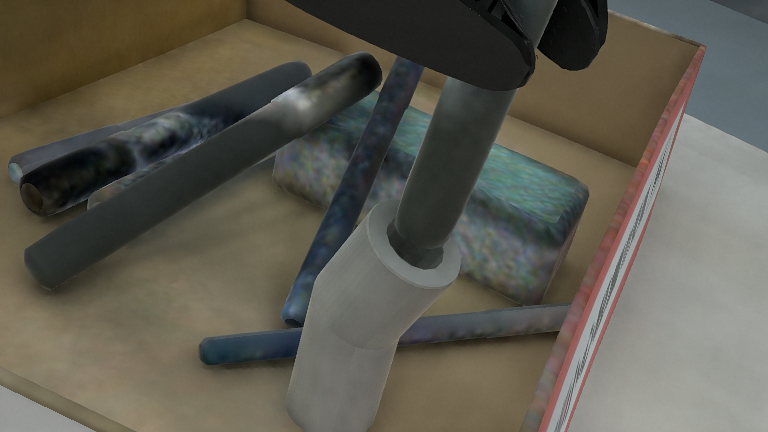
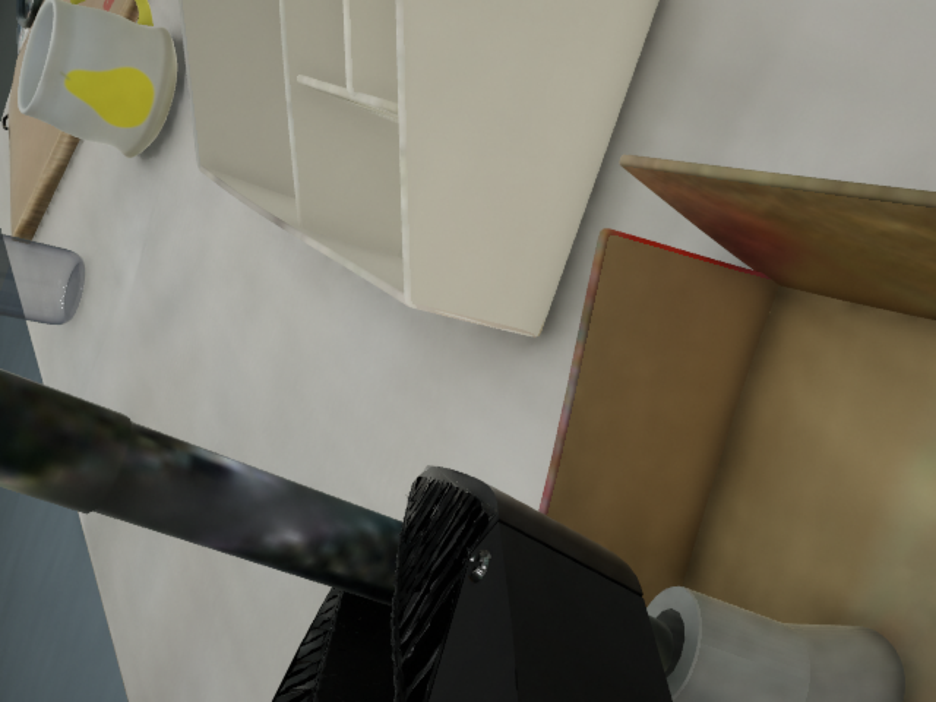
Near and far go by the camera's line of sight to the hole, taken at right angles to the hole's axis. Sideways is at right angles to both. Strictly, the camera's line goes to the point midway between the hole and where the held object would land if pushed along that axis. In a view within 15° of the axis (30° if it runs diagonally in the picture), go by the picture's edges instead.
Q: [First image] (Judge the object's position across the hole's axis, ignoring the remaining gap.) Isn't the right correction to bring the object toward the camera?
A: Yes
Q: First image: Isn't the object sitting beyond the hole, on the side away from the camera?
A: Yes
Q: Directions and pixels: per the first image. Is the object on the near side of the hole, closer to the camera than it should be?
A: No
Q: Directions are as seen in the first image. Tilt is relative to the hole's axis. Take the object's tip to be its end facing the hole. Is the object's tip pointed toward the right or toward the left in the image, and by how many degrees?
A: Toward the right, 14°
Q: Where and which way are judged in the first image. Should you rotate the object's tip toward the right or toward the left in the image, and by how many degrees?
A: Toward the left, 14°
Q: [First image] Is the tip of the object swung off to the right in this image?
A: Yes.
